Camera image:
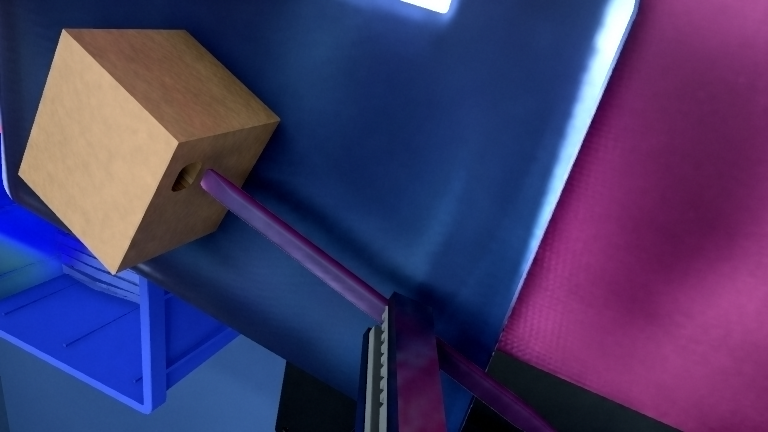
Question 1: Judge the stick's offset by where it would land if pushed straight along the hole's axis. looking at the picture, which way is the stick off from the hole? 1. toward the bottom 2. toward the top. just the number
2
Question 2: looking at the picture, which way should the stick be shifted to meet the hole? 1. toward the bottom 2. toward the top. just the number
1
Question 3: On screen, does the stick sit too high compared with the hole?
Yes
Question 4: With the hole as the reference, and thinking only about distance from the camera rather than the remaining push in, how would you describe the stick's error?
Closer to the camera than the target
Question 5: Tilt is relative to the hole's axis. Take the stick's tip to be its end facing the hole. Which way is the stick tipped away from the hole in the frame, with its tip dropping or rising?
dropping
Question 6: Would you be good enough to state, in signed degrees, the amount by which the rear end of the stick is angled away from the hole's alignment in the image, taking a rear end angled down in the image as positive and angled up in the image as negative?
-7°
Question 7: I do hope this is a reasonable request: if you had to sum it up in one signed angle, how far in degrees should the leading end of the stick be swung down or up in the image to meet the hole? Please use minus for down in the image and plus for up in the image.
+7°
